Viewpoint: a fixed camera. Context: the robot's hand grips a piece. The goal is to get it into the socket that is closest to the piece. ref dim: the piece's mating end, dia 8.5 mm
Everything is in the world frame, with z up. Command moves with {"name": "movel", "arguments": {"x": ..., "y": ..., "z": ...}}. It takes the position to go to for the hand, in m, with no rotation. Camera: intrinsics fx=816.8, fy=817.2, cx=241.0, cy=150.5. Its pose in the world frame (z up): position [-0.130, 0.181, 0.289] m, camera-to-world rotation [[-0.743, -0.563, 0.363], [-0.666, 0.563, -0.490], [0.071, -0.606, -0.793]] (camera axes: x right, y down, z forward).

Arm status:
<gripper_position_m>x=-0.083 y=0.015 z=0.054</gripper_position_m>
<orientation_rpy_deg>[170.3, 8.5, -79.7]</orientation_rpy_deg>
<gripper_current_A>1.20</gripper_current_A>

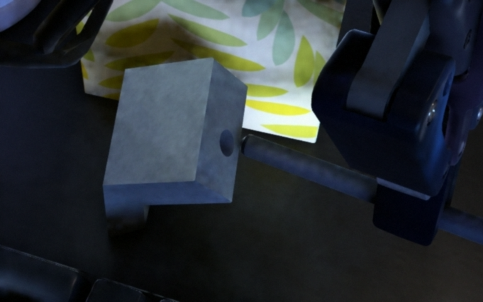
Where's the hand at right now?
x=-0.083 y=0.015 z=0.054
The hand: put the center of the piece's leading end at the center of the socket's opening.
{"name": "movel", "arguments": {"x": -0.081, "y": 0.022, "z": 0.058}}
